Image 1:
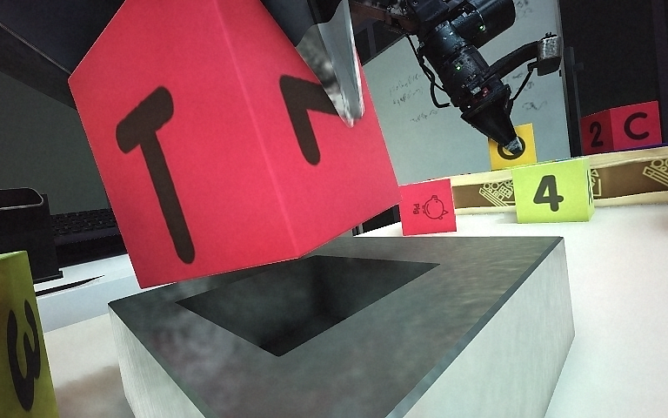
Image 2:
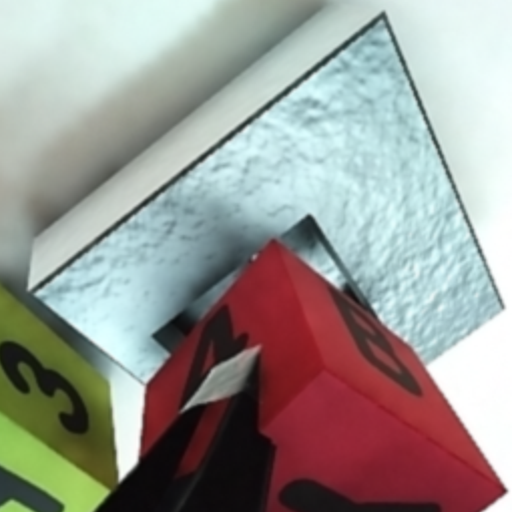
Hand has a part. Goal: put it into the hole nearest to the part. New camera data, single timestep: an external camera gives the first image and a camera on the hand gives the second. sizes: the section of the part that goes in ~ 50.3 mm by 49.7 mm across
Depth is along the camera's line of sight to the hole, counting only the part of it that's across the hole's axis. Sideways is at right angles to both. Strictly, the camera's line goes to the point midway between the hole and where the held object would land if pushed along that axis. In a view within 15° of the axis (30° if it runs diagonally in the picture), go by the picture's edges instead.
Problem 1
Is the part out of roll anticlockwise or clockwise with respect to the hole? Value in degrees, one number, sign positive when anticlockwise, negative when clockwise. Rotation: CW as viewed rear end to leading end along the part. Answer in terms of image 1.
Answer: 14.7

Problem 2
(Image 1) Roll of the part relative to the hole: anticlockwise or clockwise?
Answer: anticlockwise

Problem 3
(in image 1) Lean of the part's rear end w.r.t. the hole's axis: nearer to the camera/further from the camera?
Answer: further

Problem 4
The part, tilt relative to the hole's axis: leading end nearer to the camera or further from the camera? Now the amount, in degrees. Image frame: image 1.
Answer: nearer, 2.1°

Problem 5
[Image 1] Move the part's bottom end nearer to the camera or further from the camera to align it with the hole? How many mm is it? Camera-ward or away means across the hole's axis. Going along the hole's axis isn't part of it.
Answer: further, 0.4 mm

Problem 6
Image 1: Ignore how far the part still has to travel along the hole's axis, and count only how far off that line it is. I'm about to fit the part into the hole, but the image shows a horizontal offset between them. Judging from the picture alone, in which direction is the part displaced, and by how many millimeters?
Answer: Left, 3.7 mm.
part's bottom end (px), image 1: (284, 241)
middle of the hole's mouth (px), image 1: (305, 283)
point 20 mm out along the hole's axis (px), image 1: (293, 208)
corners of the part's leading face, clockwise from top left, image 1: (138, 290), (278, 234), (403, 201), (300, 258)
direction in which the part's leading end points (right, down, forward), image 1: [0.30, 0.95, 0.04]
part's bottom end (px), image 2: (282, 364)
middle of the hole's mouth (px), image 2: (281, 336)
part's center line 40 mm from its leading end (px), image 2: (315, 479)
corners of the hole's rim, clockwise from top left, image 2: (149, 335), (310, 212), (391, 337), (259, 434)
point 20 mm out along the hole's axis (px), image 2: (306, 379)
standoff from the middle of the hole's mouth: 11.9 mm
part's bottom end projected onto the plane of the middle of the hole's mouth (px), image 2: (268, 339)
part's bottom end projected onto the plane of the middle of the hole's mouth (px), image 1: (291, 286)
